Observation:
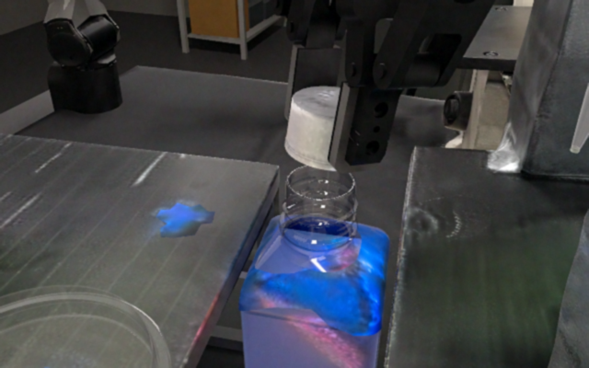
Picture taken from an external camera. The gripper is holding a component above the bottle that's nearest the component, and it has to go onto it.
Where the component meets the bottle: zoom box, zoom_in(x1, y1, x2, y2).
zoom_in(260, 80, 420, 240)
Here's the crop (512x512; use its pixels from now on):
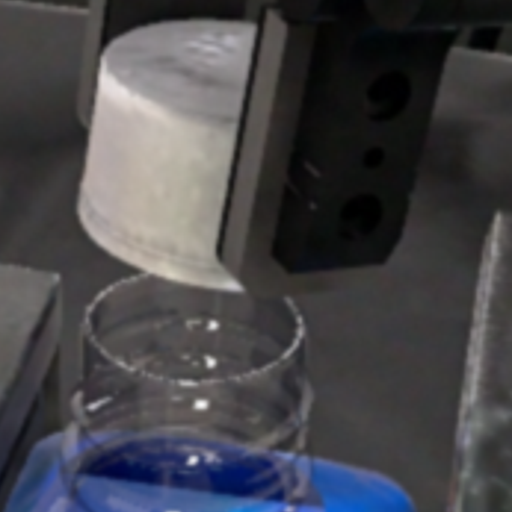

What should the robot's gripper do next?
Swing the component's tail end 6° left, pivoting on its bottom. Shift the component 0.35 cm left and 0.15 cm to the near side. Then guide it straight on.

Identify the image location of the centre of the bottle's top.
(194, 321)

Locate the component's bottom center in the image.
(221, 222)

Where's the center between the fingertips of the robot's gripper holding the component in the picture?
(223, 165)

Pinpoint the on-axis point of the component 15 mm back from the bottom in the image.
(235, 125)

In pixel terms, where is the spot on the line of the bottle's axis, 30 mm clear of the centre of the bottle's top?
(198, 135)

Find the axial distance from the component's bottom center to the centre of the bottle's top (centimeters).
1.58 cm

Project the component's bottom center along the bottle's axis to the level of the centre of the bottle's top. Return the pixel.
(218, 317)

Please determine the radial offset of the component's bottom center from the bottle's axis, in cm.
0.38 cm
